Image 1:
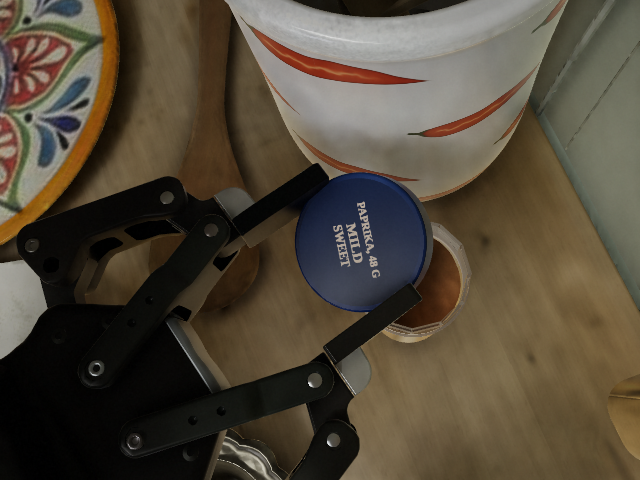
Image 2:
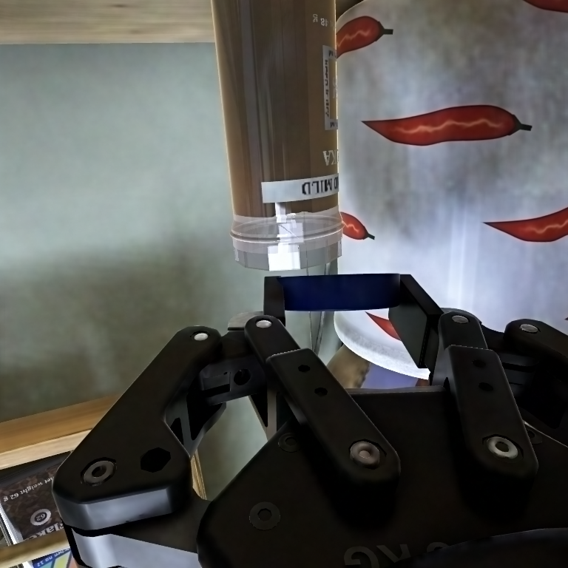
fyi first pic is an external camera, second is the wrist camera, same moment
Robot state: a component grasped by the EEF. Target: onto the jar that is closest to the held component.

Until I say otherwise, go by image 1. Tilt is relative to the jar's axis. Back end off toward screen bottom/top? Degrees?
Toward screen bottom, 14°
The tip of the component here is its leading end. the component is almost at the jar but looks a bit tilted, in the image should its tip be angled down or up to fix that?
its tip should be angled down.
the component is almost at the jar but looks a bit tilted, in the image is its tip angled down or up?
its tip is angled up.
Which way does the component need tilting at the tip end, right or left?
Left
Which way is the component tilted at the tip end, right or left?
Right
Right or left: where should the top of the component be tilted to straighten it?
right
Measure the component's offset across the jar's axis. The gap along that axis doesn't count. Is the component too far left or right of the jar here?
left
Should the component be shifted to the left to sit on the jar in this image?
No
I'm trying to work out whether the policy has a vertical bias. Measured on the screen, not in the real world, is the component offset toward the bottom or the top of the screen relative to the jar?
Top
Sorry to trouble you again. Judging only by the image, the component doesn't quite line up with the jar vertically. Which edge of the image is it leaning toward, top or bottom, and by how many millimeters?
Top, 11.0 mm
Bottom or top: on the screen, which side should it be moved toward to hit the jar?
bottom
